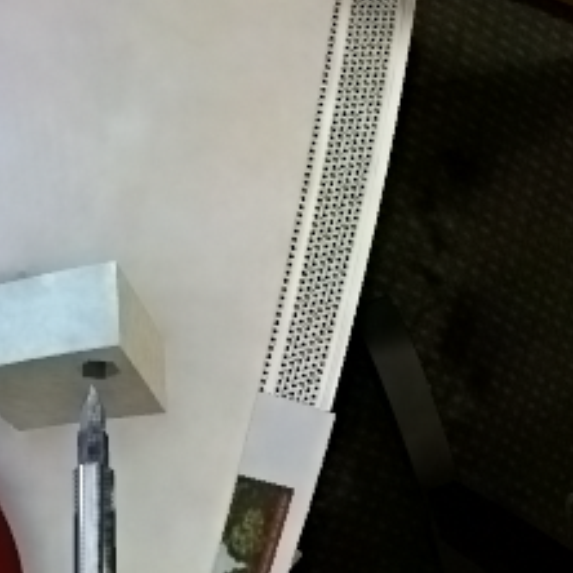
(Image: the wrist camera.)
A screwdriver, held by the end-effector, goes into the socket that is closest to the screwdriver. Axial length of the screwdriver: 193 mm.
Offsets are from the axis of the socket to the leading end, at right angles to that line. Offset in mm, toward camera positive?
2.1 mm
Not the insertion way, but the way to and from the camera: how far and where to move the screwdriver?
2.1 mm farther from the camera
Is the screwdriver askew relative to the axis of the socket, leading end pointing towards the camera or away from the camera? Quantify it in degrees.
away, 0.4°
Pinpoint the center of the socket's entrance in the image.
[97, 369]
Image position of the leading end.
[91, 386]
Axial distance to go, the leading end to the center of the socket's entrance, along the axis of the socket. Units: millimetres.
5.8 mm
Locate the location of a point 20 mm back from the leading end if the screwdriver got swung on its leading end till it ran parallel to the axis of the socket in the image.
[92, 464]
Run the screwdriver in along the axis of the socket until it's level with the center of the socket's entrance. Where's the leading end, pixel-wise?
[91, 365]
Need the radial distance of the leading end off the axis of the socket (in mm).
2.6 mm
